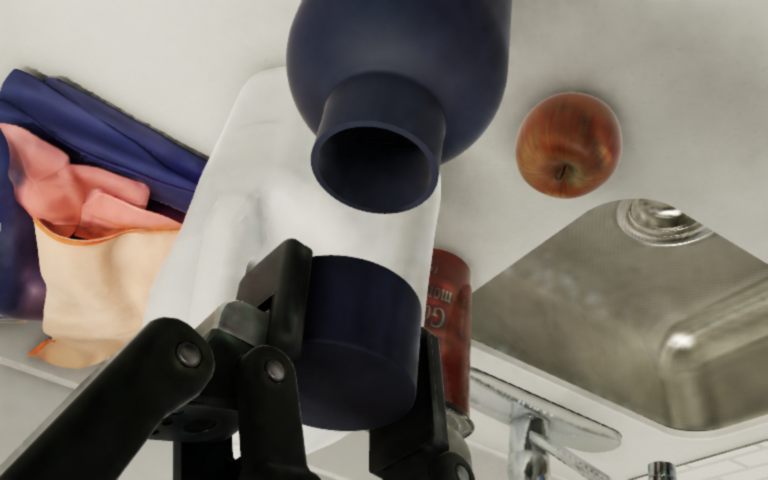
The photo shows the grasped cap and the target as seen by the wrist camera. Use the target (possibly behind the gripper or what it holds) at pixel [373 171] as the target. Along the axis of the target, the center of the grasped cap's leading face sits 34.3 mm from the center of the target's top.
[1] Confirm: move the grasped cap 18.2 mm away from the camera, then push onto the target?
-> No. That move goes the wrong way. Tilt the grasped cap's rear end 2° left and 5° away from the camera, pivoting on its leading end. Move the grasped cap 18.2 mm toward the camera. Then guide it straight on.
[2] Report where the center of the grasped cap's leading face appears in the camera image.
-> [343, 305]
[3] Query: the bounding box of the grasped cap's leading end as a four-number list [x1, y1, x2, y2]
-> [265, 252, 422, 350]
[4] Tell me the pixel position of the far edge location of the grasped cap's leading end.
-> [334, 348]
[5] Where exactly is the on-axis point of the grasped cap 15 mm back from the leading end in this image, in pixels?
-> [335, 352]
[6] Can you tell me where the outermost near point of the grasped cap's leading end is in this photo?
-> [355, 254]
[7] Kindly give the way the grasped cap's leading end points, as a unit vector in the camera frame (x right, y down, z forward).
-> [0.10, -0.72, 0.68]
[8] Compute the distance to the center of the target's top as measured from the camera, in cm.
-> 18.2 cm
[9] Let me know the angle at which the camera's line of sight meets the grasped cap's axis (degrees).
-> 53
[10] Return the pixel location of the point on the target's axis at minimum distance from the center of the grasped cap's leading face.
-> [351, 267]
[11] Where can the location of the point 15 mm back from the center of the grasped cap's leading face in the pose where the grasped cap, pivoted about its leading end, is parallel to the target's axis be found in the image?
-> [332, 354]
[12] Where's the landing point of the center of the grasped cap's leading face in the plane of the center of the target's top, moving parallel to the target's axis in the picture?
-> [365, 211]
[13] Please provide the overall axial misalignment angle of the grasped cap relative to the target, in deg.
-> 6
